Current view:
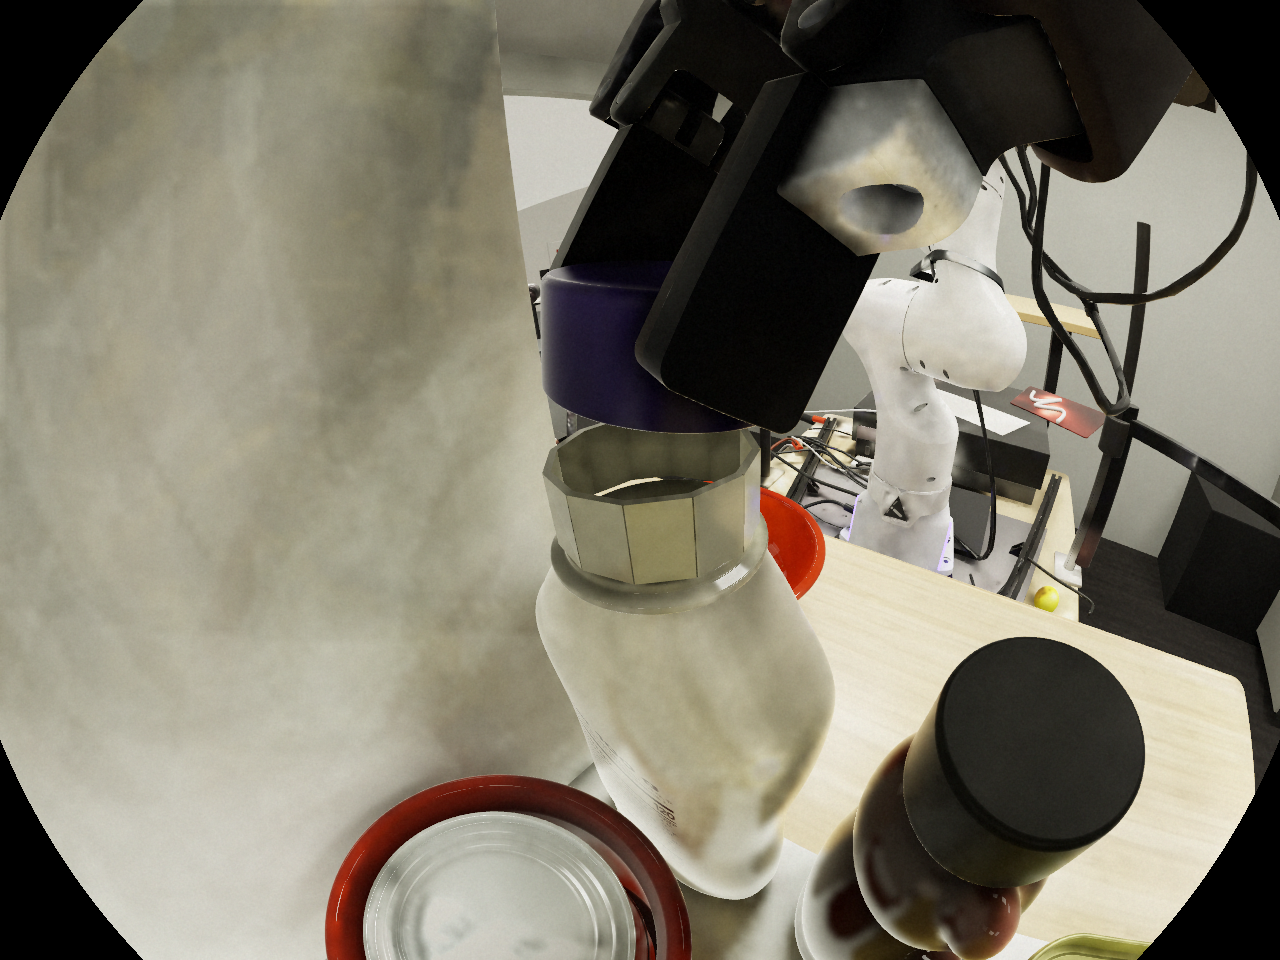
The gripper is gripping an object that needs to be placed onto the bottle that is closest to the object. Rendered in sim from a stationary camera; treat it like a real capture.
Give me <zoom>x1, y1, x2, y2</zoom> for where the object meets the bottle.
<zoom>440, 220, 870, 650</zoom>
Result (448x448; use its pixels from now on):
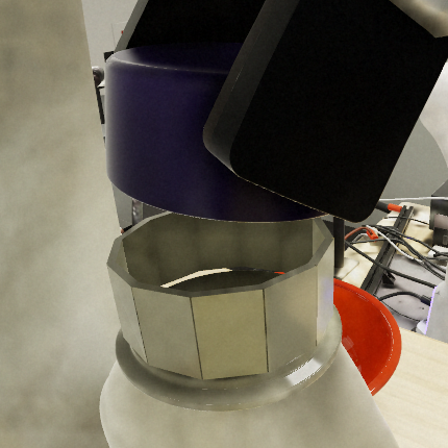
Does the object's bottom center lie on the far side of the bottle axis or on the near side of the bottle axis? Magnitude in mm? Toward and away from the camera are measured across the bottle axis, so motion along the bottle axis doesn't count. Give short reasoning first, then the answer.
Bottom at (239,166), bottle at (218,237)
Gap along the axis ≈ 10.6 mm
Pushed straight on, it lands at (245,227)
Its miss has a component of 7.4 px to the far side
Scale that way ≈ 2.45 px/mm
Offset = 7.4 / 2.45 = 3.0 mm
Final answer: Far side, 3.0 mm
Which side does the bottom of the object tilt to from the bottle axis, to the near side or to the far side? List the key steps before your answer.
If it were straight, the object would be seen about 74° from end-on
It's seen about 70° from end-on
Its rear end leans 74 - 70 = 4° to the near side, so its bottom points to the far side
Final answer: Far side
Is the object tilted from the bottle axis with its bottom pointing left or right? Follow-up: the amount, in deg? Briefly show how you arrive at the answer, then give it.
Bottom at (239,166)
10 mm back along its center line: (242,104)
If it were straight, that would be at (233,103)
The difference has a component of 8.9 px right
At about 6.62 px/mm, that's 8.9 / 6.62 = 1.3 mm
Its rear end leans asin(1.3 / 10) = 7° that way, so its bottom points left
Final answer: Left, 7°
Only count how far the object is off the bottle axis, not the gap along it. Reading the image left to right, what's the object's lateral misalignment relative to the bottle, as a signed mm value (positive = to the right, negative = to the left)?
+4.5 mm
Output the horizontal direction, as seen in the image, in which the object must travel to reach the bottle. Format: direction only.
left
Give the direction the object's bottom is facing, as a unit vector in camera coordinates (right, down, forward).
[-0.02, 0.85, 0.53]
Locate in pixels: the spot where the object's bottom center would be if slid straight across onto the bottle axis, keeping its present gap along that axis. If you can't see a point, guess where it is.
(211,174)
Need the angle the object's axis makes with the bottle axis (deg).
9°
